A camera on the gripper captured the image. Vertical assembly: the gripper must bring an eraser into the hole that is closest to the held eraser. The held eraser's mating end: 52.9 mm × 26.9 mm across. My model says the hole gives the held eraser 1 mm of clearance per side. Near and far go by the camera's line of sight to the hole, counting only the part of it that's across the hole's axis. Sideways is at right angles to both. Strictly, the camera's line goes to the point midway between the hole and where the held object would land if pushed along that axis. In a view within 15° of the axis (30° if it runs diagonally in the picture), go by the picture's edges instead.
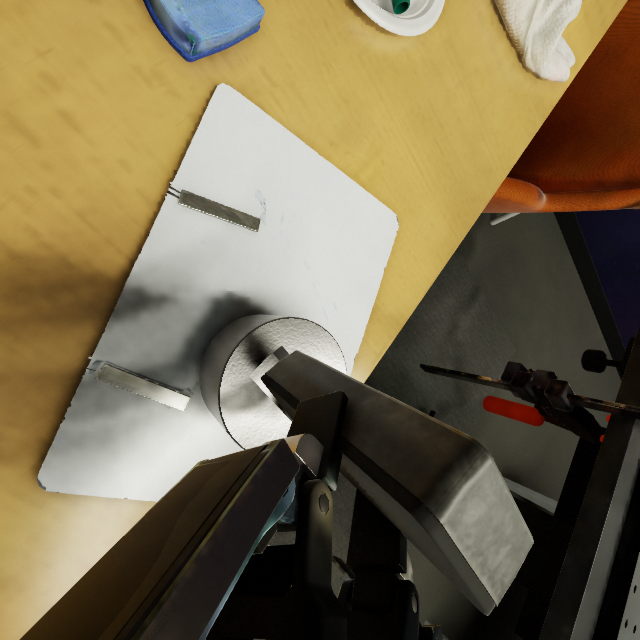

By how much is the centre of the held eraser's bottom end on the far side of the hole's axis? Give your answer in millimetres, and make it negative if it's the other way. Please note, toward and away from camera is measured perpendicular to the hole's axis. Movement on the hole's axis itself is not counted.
-4.8
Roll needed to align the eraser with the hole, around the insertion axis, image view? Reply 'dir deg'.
ccw 4
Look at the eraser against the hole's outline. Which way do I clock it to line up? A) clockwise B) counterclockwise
B
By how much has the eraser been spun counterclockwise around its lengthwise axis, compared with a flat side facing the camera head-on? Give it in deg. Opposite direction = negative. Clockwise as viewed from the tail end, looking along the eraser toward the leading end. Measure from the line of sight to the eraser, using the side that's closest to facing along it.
-14
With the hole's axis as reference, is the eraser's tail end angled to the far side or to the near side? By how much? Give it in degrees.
near side, 1 degree
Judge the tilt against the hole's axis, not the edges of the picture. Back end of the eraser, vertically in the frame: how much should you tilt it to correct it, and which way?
5°, up
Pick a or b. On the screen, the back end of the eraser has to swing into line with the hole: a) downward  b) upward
b
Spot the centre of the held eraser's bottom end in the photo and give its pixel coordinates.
(297, 391)
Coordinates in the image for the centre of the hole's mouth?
(290, 387)
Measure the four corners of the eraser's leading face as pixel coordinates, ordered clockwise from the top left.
(259, 378), (293, 349), (331, 403), (301, 432)
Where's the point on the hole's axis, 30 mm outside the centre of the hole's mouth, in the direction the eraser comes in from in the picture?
(312, 399)
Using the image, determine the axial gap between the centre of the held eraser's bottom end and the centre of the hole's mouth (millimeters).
18.9 mm
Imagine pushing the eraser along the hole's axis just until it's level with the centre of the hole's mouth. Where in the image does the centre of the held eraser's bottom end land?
(284, 385)
